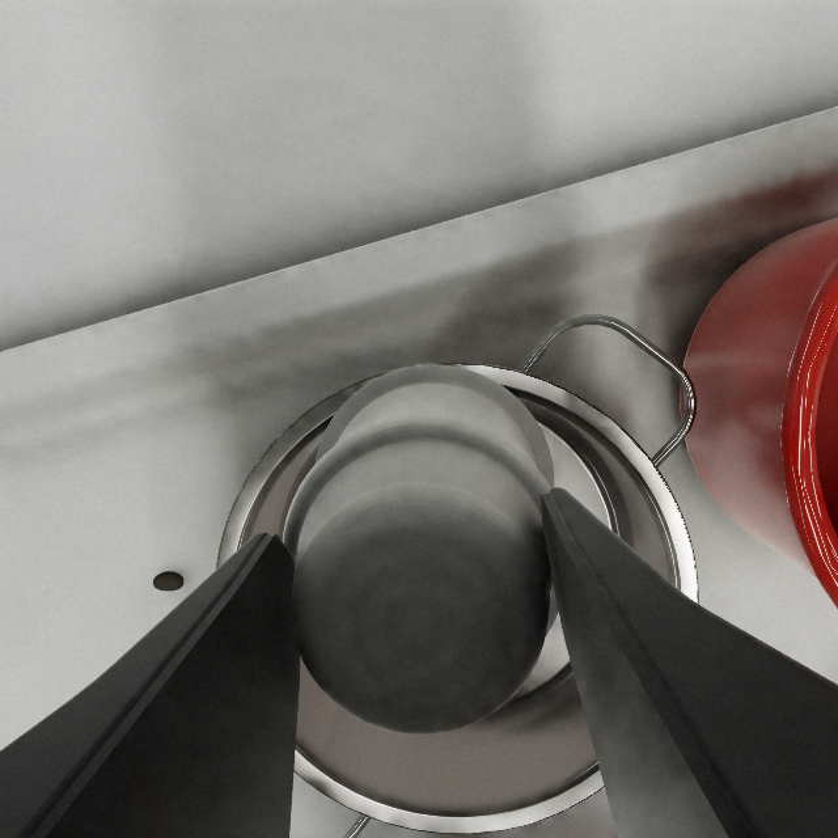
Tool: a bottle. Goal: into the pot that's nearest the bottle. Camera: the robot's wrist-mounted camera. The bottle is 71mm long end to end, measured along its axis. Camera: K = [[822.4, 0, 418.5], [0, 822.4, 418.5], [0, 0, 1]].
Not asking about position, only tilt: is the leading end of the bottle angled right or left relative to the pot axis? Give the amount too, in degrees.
0°
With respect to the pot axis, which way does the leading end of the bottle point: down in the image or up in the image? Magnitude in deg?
3° up
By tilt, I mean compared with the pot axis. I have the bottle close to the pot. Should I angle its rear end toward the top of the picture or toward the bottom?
Top
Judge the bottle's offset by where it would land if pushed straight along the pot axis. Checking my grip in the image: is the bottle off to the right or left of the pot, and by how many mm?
Left, 3.9 mm
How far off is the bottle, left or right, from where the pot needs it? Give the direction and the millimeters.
3.9 mm left
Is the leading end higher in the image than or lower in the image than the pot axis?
higher
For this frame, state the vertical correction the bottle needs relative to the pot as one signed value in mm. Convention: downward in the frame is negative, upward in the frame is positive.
-25.9 mm
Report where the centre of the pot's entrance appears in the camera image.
(453, 605)
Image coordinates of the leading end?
(433, 482)
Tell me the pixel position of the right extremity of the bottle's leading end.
(553, 483)
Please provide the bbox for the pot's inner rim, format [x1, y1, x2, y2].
[234, 382, 677, 813]
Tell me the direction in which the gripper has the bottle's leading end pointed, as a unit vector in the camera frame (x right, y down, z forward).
[0.04, -0.14, 0.99]
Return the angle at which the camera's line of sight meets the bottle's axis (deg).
13
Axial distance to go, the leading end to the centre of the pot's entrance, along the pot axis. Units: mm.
4.2 mm
